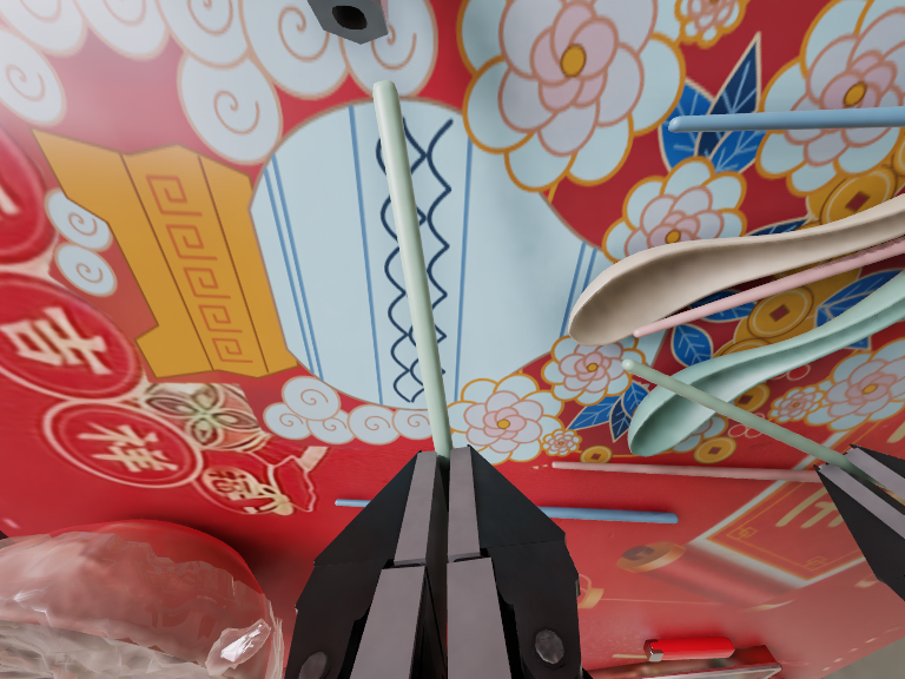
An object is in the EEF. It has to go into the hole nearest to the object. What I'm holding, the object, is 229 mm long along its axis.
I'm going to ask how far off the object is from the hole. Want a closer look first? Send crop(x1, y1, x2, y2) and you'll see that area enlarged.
crop(240, 0, 500, 260)
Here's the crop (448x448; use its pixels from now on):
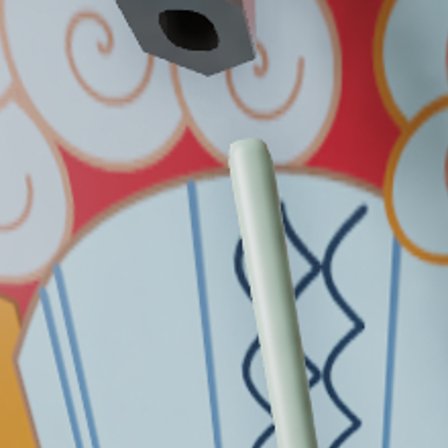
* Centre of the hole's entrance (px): (189, 31)
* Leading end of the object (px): (248, 144)
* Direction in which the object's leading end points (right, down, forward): [-0.14, -0.97, -0.22]
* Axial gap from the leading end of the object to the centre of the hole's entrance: 11.5 mm
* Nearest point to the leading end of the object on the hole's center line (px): (195, 139)
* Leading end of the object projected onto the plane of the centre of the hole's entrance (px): (245, 37)
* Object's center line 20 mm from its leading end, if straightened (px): (252, 306)
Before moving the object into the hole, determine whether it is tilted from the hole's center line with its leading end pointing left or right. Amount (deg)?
9° left
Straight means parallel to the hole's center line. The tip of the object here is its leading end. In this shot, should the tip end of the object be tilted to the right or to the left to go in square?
It should be tilted to the right.
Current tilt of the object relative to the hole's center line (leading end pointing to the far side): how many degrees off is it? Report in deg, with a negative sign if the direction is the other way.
7
